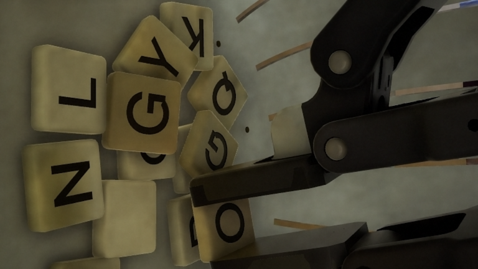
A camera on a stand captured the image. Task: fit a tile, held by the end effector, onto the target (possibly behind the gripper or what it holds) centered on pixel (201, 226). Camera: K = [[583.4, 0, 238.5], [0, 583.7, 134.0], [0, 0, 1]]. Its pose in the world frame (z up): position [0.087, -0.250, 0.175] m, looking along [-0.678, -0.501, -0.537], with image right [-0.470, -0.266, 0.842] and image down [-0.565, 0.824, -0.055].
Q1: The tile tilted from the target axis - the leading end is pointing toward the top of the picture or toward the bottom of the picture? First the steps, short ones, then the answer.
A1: Leading end at (218, 223)
10 mm back along its center line: (245, 220)
If it were straight, that would be at (249, 224)
The difference has a component of 4.0 px toward the top of the picture
At about 3.75 px/mm, that's 4.0 / 3.75 = 1.1 mm
Its back end leans asin(1.1 / 10) = 6° that way, so its leading end points toward the bottom of the picture
Answer: down

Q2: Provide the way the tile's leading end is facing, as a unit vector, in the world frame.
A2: [-0.21, 0.01, -0.98]

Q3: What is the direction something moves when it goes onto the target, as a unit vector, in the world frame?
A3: [0.00, 0.00, -1.00]

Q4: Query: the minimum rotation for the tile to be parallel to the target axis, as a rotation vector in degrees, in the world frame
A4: [-1, -12, 0]

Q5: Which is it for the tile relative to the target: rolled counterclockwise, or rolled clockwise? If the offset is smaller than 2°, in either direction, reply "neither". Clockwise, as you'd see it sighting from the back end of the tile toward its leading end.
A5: clockwise

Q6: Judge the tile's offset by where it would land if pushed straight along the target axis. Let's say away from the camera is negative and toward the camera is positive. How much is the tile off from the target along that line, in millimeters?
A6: +2.7 mm

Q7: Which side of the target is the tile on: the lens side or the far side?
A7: the lens side

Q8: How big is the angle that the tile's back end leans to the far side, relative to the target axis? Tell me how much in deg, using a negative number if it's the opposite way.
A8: -11

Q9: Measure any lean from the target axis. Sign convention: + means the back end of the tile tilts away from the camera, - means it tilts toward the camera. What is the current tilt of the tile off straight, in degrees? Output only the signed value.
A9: -11

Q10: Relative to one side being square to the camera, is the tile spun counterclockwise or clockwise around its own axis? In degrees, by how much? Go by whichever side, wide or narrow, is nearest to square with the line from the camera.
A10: 4° counterclockwise

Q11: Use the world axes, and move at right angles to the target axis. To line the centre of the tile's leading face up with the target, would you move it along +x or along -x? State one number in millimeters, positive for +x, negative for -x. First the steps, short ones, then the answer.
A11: Move toward the bottom of the picture ≈ 1.2 mm, along [-0.44, 0.90, 0.00]
Move to the far side ≈ 2.7 mm, along [-0.90, -0.44, 0.00]
x: 1.2 × -0.44 + 2.7 × -0.9 = -3.0 mm
Answer: -3.0

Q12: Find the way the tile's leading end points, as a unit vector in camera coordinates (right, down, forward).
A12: [-0.73, 0.19, 0.66]

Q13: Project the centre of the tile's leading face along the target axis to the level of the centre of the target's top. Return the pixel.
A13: (195, 222)
